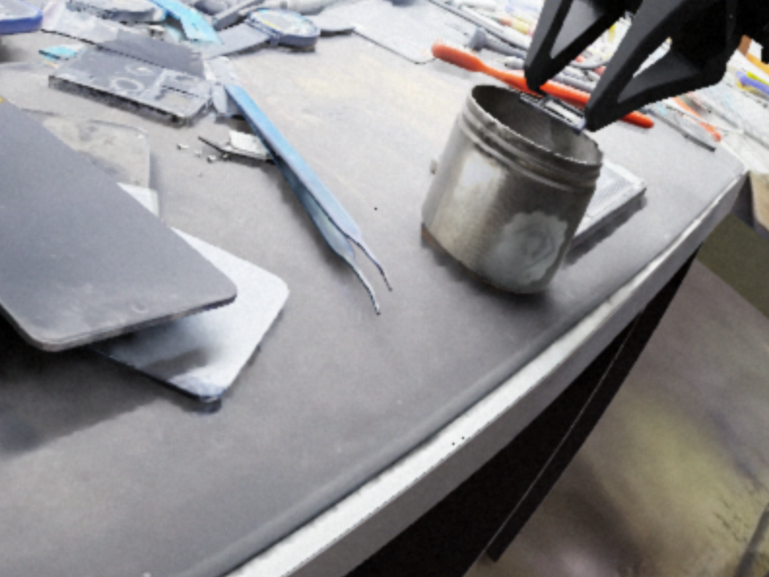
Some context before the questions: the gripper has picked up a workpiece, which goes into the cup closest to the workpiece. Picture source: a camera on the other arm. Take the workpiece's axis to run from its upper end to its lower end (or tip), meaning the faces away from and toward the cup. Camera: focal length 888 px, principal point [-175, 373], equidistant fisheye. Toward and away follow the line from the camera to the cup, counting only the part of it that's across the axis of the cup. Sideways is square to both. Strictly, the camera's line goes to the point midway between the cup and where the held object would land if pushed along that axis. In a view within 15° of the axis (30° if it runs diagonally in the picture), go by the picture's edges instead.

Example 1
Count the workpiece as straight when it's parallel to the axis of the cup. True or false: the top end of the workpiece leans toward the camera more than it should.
True

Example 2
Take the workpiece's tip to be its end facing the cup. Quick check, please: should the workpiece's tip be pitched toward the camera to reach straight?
Yes

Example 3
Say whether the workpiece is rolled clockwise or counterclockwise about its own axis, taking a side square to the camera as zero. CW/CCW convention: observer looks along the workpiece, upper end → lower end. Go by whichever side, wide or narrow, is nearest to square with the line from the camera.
clockwise

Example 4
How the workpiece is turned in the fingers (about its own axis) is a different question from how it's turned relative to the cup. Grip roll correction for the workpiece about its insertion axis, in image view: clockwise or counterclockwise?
clockwise

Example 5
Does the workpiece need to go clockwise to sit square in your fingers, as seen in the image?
Yes

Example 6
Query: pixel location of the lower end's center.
[555, 112]

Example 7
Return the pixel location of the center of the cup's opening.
[537, 121]

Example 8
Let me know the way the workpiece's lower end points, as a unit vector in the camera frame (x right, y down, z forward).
[0.23, 0.67, 0.71]

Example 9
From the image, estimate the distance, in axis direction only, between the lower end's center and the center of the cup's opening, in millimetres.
5 mm

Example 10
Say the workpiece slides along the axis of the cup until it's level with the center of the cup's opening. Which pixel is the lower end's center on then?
[550, 124]

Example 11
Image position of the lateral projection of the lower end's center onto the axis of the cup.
[542, 108]
